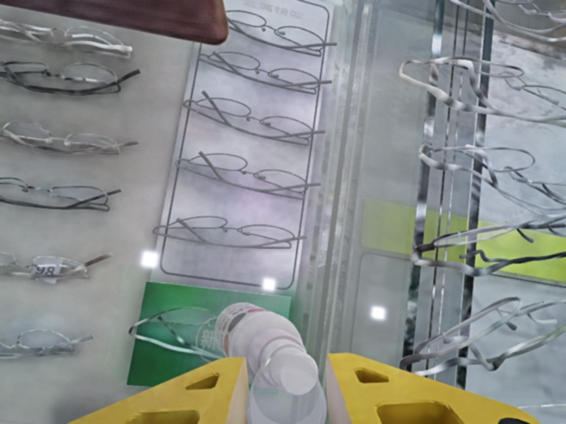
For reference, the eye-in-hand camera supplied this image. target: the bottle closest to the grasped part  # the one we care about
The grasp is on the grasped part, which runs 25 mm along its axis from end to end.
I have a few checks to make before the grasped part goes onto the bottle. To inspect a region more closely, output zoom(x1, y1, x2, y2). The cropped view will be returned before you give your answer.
zoom(170, 224, 370, 424)
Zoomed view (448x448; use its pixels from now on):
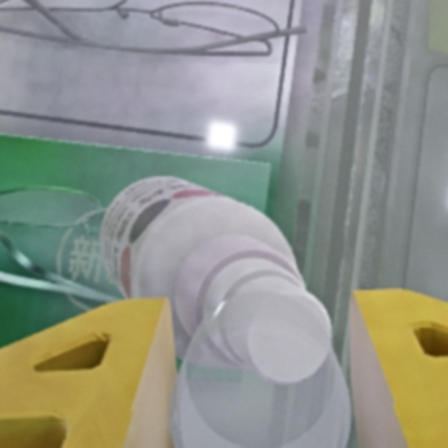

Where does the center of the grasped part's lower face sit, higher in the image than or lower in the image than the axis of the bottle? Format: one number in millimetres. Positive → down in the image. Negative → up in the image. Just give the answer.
-2.0

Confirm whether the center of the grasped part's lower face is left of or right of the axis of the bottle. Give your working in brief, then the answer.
Leading end at [260, 368], bottle at [289, 337]
Gap along the axis ≈ 23.5 mm
Pushed straight on, it lands at [218, 325]
Its miss has a component of 71.1 px left
Scale that way ≈ 7.33 px/mm
Offset = 71.1 / 7.33 = 9.7 mm
Answer: Left

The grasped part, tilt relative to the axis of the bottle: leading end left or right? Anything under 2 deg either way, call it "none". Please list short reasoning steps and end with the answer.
Leading end at [260, 368]
20 mm back along its center line: [260, 404]
If it were straight, that would be at [312, 421]
The difference has a component of 50.4 px left
At about 10.67 px/mm, that's 50.4 / 10.67 = 4.7 mm
Its rear end leans asin(4.7 / 20) = 14° that way, so its leading end points right
Answer: Right

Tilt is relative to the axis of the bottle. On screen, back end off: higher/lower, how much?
Higher, 5°

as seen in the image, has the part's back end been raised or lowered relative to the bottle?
it's been raised.
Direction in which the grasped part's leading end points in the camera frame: [0.01, 0.22, 0.98]
